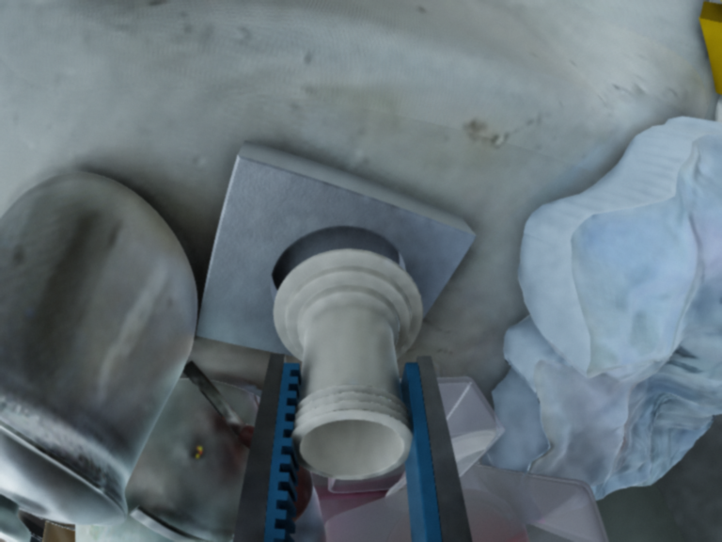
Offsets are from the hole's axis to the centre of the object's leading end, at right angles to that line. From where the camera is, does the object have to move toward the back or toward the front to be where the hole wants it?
back
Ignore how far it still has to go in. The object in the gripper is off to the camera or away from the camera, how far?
To the camera, 5.0 mm.
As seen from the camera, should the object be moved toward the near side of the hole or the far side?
far
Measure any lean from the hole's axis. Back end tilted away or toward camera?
toward
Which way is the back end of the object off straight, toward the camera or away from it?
Toward the camera, by 9°.
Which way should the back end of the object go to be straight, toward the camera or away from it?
Away from the camera, by 9°.
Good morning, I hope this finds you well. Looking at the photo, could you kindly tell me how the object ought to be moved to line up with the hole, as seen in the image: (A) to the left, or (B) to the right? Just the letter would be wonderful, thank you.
A
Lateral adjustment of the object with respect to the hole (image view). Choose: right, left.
Left
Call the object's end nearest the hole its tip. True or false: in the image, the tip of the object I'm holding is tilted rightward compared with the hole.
True
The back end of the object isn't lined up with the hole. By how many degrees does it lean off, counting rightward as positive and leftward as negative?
-6°
